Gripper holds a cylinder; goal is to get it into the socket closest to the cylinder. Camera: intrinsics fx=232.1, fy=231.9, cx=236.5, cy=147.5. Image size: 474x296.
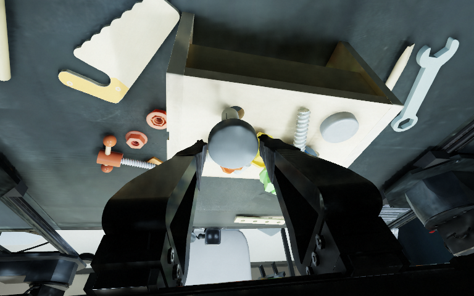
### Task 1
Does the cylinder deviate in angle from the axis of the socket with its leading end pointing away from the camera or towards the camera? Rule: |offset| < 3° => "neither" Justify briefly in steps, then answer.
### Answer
If it were straight, the cylinder would be seen about 41° from end-on
It's seen about 22° from end-on
Its back end leans 41 - 22 = 19° towards the camera, so its leading end points away from the camera
Answer: Away
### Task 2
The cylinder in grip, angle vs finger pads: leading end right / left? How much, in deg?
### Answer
0°
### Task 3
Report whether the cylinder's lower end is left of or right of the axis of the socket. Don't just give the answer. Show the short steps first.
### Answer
Leading end at (229, 115), socket at (234, 113)
Gap along the axis ≈ 4.1 mm
Pushed straight in, it lands at (229, 112)
Its miss has a component of 5.4 px left
Scale that way ≈ 1.18 px/mm
Offset = 5.4 / 1.18 = 4.6 mm
Answer: Left
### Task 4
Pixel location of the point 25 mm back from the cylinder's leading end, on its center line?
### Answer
(231, 128)
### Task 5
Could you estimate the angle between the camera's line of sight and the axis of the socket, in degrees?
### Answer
41
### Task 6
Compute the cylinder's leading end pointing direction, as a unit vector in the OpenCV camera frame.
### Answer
[-0.07, -0.50, 0.87]
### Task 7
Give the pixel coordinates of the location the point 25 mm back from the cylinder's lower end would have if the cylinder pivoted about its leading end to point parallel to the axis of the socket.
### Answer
(231, 137)
